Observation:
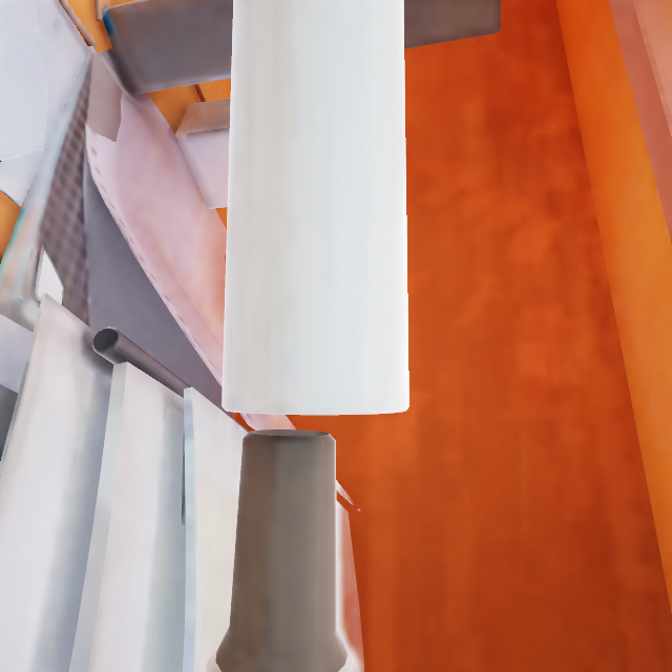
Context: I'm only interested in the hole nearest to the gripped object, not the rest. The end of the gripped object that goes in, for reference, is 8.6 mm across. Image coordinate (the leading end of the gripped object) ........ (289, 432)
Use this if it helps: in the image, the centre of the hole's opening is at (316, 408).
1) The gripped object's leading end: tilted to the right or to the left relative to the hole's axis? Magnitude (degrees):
2° right
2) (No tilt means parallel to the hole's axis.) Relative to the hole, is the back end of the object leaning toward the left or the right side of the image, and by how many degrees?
Toward the left side, 2 degrees
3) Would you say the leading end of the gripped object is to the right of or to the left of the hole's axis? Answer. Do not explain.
left
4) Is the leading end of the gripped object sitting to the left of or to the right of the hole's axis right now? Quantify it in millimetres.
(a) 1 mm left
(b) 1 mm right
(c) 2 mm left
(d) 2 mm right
c
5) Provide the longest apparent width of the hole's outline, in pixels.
161
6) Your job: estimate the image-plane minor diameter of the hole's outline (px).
7
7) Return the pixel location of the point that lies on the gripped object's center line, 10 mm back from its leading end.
(285, 548)
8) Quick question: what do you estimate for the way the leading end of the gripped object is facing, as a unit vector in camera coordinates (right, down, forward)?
[0.03, -1.00, 0.09]
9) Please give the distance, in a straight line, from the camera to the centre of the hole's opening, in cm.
4.5 cm
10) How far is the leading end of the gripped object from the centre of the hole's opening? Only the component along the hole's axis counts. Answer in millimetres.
2 mm
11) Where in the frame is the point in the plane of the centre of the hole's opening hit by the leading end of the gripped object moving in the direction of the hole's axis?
(289, 406)
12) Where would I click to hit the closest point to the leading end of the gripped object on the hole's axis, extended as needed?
(316, 437)
